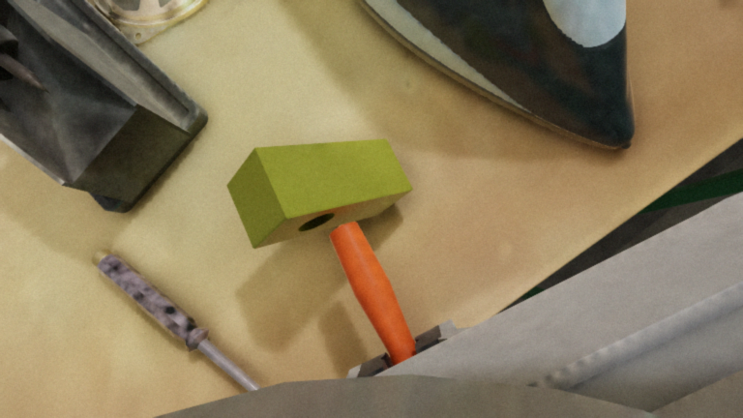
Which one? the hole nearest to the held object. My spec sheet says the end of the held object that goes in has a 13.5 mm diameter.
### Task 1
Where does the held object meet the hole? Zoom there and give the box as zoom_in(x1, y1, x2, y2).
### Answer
zoom_in(240, 170, 410, 340)
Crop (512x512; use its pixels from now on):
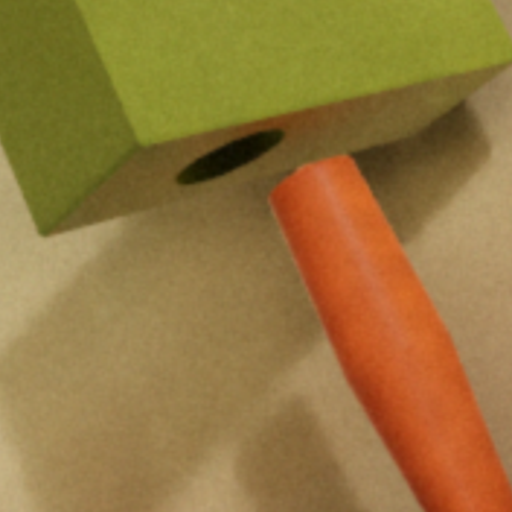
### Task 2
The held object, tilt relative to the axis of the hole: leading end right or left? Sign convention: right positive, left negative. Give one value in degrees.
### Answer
-1
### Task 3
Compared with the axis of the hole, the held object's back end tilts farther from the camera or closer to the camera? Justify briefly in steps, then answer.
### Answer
If it were straight, the held object would be seen about 79° from end-on
It's seen about 76° from end-on
Its back end leans 79 - 76 = 3° closer to the camera, so its leading end points farther from the camera
So: closer
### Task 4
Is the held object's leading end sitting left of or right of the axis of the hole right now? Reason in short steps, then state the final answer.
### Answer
Leading end at [303, 165], hole at [230, 157]
Gap along the axis ≈ 4.6 mm
Pushed straight in, it lands at [287, 133]
Its miss has a component of 62.2 px right
Scale that way ≈ 7.9 px/mm
Offset = 62.2 / 7.9 = 7.9 mm
So: right
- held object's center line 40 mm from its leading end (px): [447, 457]
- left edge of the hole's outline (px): [175, 183]
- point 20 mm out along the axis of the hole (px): [297, 301]
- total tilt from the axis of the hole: 3°
